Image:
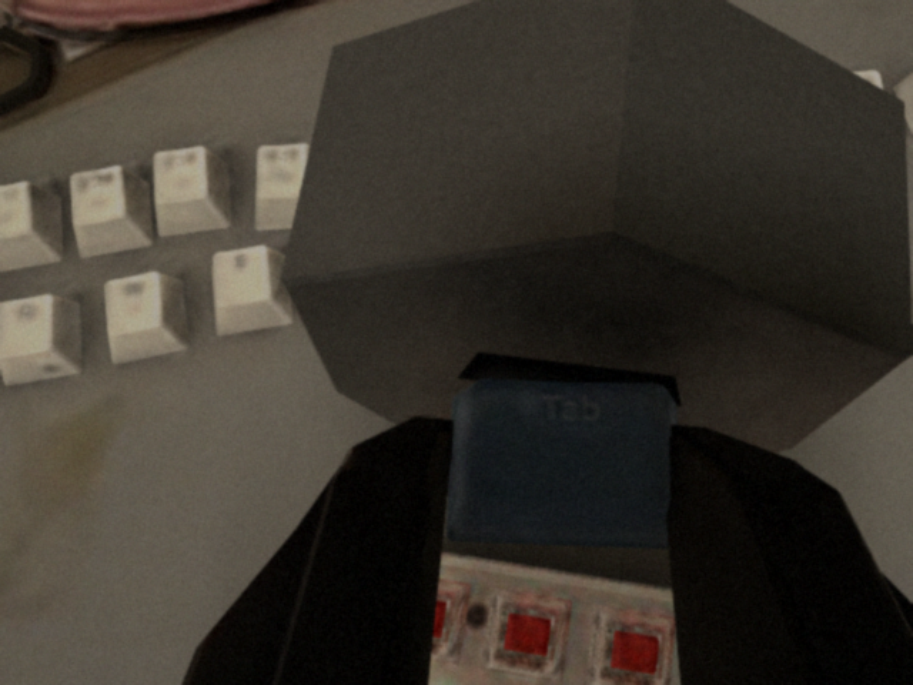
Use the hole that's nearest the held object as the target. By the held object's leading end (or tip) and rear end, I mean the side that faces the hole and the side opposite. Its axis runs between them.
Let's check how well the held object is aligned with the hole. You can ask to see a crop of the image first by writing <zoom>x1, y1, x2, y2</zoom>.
<zoom>360, 155, 890, 685</zoom>
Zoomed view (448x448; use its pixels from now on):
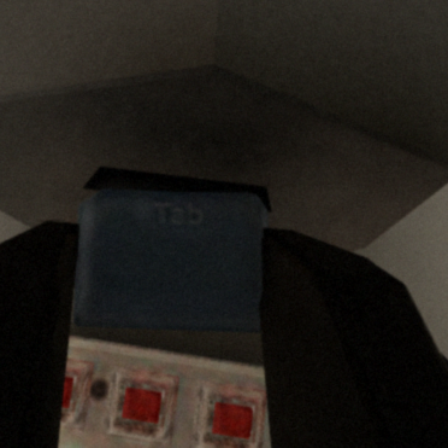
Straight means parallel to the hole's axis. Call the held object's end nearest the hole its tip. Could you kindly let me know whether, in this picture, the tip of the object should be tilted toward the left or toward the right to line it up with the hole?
The tip should be tilted toward the right.
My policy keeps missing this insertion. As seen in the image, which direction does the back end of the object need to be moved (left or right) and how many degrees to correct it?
Left, 6 degrees
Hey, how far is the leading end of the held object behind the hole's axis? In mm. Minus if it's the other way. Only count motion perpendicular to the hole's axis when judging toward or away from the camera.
-6
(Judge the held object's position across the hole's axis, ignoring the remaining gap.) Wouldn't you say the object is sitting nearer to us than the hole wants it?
Yes
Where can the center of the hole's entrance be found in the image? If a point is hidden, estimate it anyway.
(179, 188)
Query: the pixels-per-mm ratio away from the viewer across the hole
2.1
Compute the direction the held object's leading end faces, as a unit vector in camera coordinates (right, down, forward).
[0.04, -0.93, 0.36]
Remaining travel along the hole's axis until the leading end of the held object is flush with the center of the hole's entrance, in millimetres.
3 mm
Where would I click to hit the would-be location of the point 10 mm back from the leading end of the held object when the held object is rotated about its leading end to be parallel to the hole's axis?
(168, 264)
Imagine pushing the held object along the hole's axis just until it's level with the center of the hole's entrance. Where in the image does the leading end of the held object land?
(177, 174)
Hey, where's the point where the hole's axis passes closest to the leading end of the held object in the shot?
(177, 209)
